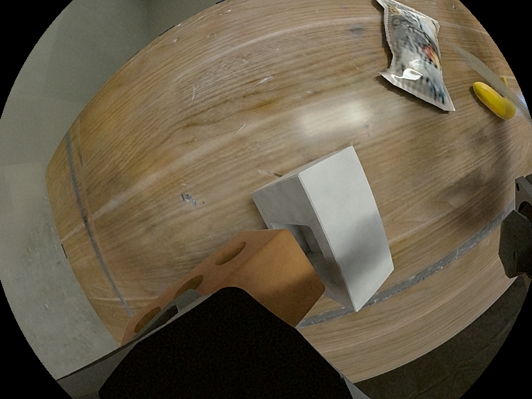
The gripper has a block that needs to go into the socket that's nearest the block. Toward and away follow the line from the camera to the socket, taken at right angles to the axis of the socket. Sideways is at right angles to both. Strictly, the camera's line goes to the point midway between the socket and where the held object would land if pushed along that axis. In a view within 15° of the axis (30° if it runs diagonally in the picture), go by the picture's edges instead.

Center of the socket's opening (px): x=299, y=250
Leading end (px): x=279, y=255
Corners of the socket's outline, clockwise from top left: x=270, y=222, x=310, y=225, x=336, y=285, x=292, y=265
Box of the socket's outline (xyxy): [270, 222, 336, 285]
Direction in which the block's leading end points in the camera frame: [0.68, -0.53, 0.50]
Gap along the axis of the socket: 16.8 mm
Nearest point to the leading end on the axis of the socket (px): x=279, y=264
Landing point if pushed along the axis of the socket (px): x=301, y=240
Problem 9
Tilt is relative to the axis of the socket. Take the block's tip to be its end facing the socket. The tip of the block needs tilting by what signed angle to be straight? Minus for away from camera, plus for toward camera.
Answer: +7°
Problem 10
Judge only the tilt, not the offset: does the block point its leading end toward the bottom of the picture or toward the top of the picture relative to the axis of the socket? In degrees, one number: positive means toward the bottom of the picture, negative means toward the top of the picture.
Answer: -11
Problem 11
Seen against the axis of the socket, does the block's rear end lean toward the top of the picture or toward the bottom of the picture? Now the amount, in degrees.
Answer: 11° down
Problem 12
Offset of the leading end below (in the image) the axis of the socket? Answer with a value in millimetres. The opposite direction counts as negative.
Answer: -4.4
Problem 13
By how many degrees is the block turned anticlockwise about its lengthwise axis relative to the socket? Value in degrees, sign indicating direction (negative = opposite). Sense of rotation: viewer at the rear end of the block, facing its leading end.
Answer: 0
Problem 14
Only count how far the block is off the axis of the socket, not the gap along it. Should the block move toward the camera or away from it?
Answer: away
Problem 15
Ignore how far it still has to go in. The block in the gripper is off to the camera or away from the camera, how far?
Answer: To the camera, 14.0 mm.
